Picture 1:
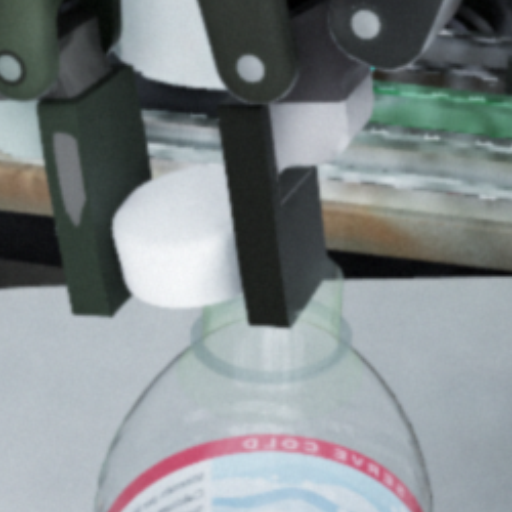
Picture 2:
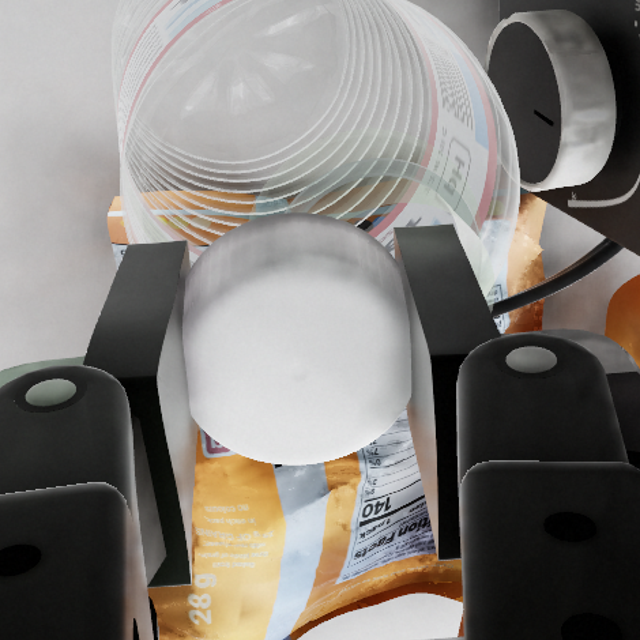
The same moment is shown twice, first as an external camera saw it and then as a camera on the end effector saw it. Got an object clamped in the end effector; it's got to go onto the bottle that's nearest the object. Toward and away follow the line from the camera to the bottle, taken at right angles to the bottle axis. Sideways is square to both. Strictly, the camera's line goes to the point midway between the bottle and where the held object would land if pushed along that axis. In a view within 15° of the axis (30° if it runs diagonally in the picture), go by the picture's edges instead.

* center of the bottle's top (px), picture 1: (271,332)
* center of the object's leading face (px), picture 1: (203,258)
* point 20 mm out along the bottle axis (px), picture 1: (274,229)
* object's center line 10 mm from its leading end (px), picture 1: (191,210)
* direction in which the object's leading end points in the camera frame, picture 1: [0.10, 0.84, 0.53]
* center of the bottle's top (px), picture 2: (377,266)
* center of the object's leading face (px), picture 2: (295,316)
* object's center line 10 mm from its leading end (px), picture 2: (298,366)
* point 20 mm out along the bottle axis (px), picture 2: (419,330)
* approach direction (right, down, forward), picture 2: [-0.18, -0.26, 0.95]
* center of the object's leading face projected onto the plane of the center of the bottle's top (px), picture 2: (279,278)
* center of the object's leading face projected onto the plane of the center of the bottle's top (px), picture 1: (203,318)
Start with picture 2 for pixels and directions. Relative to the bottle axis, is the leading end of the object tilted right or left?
right
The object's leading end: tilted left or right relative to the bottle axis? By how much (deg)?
11 degrees right
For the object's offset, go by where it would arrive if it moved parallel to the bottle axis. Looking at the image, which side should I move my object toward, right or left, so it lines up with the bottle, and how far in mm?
Right, 11.7 mm
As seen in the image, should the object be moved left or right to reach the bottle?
Right
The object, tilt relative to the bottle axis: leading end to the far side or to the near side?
near side
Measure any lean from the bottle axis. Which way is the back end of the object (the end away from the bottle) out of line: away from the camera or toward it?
Away from the camera
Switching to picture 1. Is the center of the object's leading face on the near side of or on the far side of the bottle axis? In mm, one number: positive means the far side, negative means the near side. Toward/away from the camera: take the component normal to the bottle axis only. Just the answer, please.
4.7
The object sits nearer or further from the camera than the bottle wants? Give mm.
Further, 4.7 mm.
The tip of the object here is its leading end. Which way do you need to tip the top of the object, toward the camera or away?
away
